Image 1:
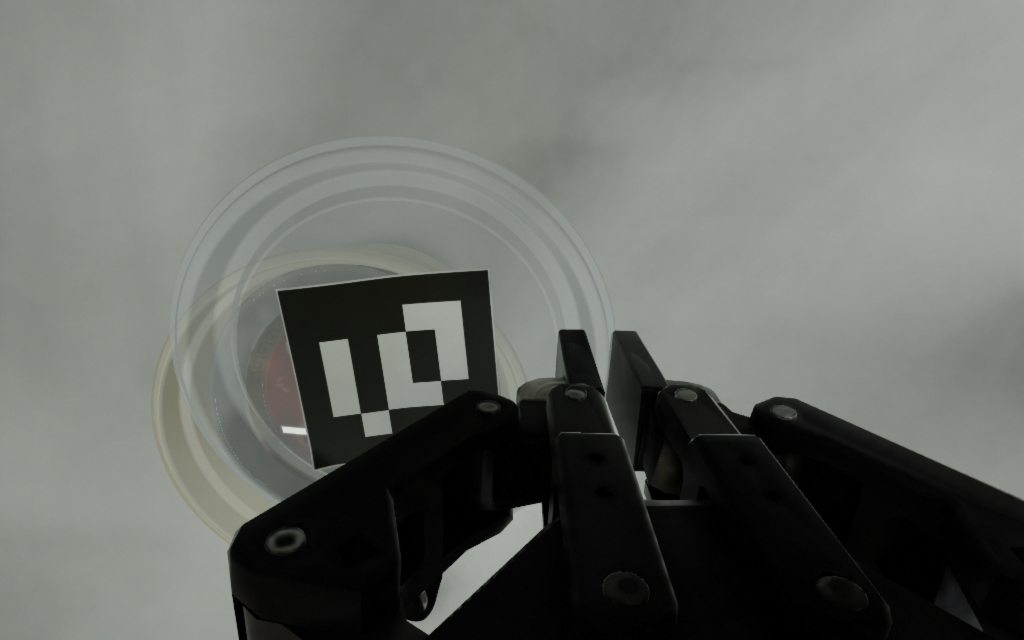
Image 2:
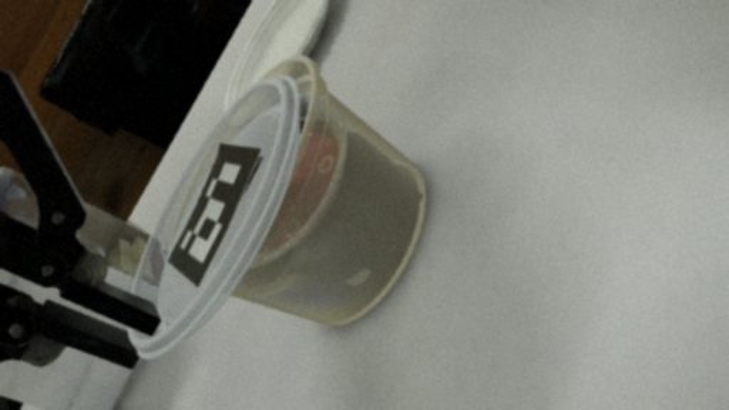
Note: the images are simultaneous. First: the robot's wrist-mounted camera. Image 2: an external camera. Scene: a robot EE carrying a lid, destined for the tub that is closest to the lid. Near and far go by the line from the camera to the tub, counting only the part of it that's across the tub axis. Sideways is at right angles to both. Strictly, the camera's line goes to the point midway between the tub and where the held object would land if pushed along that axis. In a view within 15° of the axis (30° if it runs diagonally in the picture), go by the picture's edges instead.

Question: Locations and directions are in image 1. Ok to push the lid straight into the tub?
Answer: Not yet. Shift the lid 6 mm to the left and 33 mm away from the viewer. Then push it straight in.
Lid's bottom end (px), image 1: (401, 353)
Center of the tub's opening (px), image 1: (345, 435)
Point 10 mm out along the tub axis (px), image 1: (338, 453)
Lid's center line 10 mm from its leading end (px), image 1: (396, 368)
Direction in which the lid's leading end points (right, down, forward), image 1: [-0.04, -0.36, 0.93]
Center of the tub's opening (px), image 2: (234, 169)
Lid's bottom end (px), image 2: (225, 218)
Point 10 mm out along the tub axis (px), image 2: (214, 159)
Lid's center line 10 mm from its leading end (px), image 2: (202, 206)
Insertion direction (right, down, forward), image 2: [0.77, 0.44, 0.46]
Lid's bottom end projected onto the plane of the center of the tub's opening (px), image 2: (230, 220)
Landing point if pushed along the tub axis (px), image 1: (402, 350)
